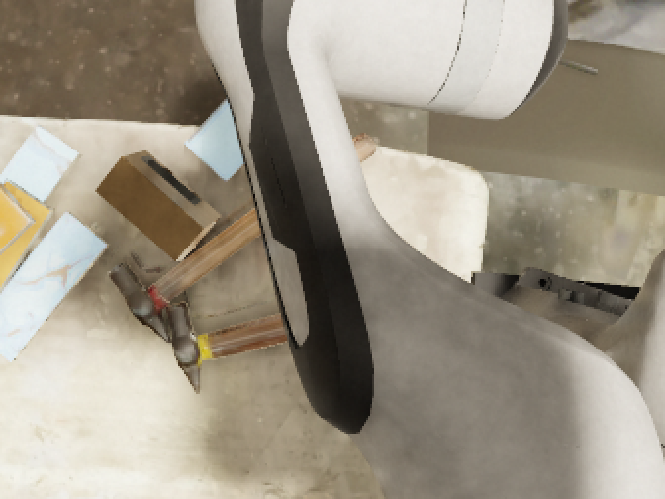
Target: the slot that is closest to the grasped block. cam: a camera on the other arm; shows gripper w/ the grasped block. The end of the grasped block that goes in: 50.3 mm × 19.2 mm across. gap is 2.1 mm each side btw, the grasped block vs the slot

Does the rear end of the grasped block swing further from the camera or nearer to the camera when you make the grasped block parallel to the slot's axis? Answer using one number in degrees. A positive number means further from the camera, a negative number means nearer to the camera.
1
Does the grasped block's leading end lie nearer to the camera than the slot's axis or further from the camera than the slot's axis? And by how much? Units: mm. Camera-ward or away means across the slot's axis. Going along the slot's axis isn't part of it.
Unclear from this view: probably between 4.0 mm nearer and 23.0 mm further. A closer look or another angle would help.
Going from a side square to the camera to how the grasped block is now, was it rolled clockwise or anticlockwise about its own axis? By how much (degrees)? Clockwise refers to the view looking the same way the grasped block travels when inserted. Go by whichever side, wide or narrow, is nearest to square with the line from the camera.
Clockwise, 5°
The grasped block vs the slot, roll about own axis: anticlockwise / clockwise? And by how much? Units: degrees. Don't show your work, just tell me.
Anticlockwise, 1°
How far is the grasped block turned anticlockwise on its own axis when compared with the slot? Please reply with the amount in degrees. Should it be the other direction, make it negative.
1
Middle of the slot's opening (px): (171, 179)
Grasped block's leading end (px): (207, 161)
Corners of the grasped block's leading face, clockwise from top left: (184, 143), (189, 141), (229, 179), (225, 182)
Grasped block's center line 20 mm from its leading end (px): (222, 145)
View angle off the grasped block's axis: 75°
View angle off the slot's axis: 74°
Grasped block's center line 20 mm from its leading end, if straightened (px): (221, 144)
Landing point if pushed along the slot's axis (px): (184, 188)
